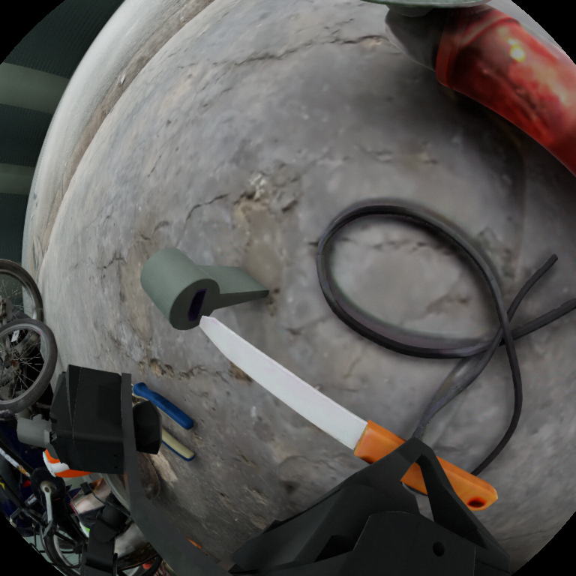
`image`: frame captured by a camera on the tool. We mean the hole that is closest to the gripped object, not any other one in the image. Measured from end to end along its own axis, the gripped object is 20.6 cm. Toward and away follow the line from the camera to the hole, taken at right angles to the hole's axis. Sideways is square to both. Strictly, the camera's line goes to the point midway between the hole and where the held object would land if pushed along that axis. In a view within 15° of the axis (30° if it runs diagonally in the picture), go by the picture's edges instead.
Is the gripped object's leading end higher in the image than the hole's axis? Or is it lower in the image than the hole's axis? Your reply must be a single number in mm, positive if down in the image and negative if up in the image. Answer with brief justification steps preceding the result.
Leading end at (200, 320), hole at (196, 305)
Gap along the axis ≈ 8.7 mm
Pushed straight in, it lands at (191, 311)
Its miss has a component of 6.7 px down in the image
Scale that way ≈ 1.75 px/mm
Offset = 6.7 / 1.75 = 3.8 mm
Final answer: 3.8

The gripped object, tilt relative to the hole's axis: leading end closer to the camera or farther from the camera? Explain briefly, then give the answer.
If it were straight, the gripped object would be seen about 57° from end-on
It's seen about 62° from end-on
Its back end leans 62 - 57 = 5° farther from the camera, so its leading end points closer to the camera
Final answer: Closer
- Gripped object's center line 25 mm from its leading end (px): (234, 348)
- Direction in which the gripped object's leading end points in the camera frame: [-0.81, -0.52, 0.29]
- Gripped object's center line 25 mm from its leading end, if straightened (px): (230, 349)
